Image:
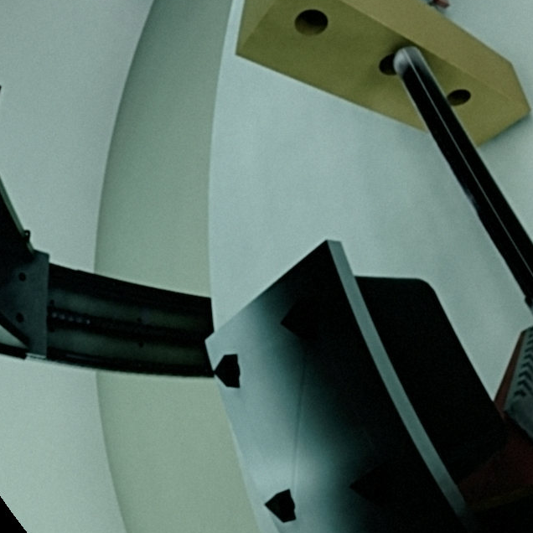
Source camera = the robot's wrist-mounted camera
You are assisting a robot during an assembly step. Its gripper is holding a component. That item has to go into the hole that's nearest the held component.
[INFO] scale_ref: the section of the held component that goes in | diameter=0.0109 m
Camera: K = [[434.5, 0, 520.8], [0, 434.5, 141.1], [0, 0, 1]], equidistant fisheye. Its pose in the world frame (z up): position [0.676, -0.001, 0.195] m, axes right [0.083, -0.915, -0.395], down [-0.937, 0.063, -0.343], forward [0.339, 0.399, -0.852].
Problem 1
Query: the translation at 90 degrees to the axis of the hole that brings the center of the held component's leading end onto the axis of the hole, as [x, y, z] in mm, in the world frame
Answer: [-3.4, 7.2, -4.6]
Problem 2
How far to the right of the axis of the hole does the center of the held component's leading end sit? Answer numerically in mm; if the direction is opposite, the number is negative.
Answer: +4.7
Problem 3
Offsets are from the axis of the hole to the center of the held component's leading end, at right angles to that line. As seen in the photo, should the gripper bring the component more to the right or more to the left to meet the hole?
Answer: It should bring it more to the left.
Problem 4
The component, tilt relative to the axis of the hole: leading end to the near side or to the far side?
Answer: Near side
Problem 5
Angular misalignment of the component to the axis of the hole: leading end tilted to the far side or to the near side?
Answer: Near side
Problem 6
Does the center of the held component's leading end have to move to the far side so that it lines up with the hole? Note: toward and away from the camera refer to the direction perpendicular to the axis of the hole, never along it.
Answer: Yes
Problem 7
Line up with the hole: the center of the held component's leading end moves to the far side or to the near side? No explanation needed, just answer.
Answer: Far side
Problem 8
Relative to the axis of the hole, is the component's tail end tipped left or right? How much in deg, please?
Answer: 13° right
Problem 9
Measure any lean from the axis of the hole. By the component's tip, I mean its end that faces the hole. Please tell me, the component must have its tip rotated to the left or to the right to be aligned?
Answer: To the right.
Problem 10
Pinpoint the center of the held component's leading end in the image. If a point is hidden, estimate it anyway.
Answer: [404, 55]
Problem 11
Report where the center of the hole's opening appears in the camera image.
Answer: [393, 65]
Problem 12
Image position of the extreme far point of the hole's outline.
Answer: [395, 74]
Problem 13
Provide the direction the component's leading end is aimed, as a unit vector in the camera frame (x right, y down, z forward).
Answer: [-0.51, -0.78, 0.35]
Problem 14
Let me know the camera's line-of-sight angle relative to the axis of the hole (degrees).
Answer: 47
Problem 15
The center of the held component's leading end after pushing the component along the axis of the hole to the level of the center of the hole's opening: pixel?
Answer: [402, 48]
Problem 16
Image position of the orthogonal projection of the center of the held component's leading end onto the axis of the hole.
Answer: [395, 71]
